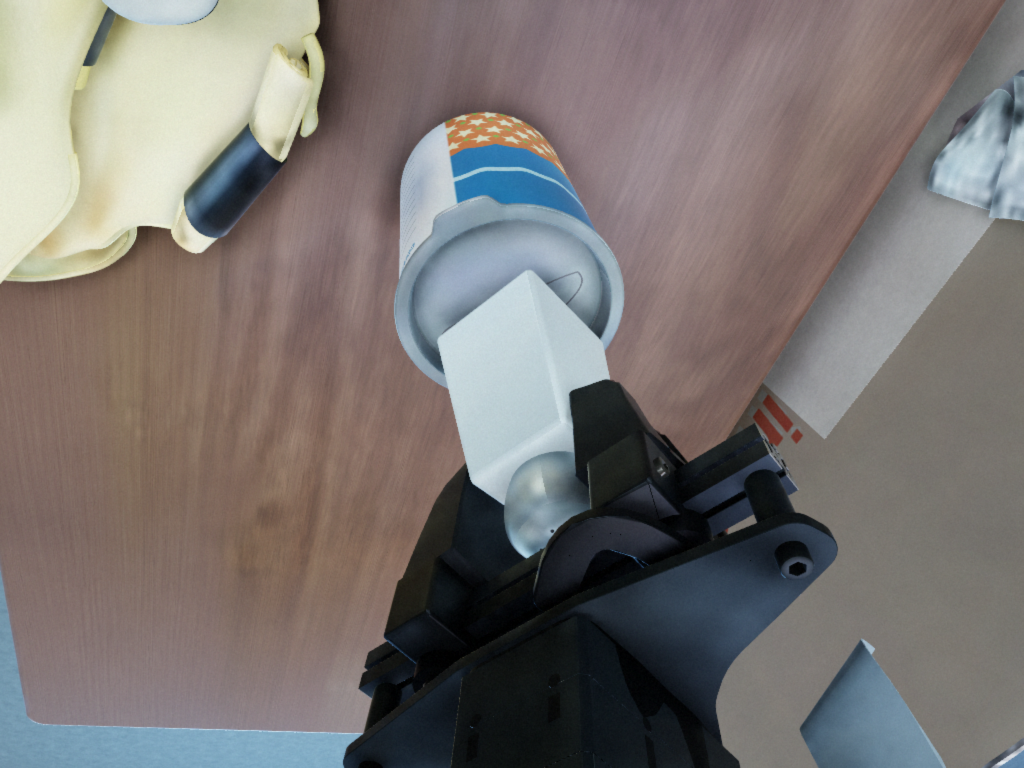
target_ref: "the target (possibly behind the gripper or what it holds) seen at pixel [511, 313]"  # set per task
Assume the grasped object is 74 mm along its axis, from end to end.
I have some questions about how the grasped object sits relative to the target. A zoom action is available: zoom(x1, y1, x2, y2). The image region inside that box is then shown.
zoom(250, 130, 790, 670)
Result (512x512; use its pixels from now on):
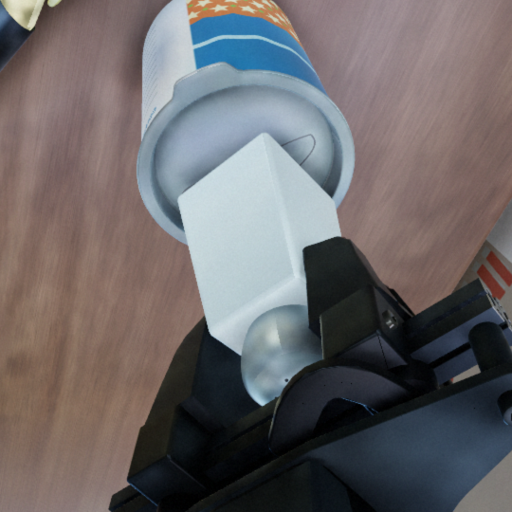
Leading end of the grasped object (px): (257, 198)
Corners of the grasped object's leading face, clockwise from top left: (175, 196), (264, 128), (335, 200), (250, 259)
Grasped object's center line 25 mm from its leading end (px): (268, 252)
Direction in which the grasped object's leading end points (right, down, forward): [-0.12, -0.65, 0.75]
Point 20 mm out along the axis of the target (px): (255, 213)
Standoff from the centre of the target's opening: 2.3 mm
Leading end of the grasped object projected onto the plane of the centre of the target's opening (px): (256, 194)
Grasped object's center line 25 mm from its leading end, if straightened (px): (268, 250)

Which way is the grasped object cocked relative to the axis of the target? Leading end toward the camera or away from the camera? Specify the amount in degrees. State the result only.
2 degrees toward

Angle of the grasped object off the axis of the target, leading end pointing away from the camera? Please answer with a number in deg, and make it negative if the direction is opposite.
-2

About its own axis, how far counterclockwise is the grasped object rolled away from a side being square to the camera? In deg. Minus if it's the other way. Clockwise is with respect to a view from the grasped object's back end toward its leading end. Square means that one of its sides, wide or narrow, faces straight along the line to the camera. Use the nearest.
29

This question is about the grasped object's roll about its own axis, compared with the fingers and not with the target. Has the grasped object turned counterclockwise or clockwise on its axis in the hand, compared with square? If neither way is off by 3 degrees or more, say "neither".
neither

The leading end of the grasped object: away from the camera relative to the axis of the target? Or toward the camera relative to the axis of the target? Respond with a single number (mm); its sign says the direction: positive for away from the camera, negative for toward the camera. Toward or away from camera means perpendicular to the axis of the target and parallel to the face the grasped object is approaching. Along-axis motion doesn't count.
8.3

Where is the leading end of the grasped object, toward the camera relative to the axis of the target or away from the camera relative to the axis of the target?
Away
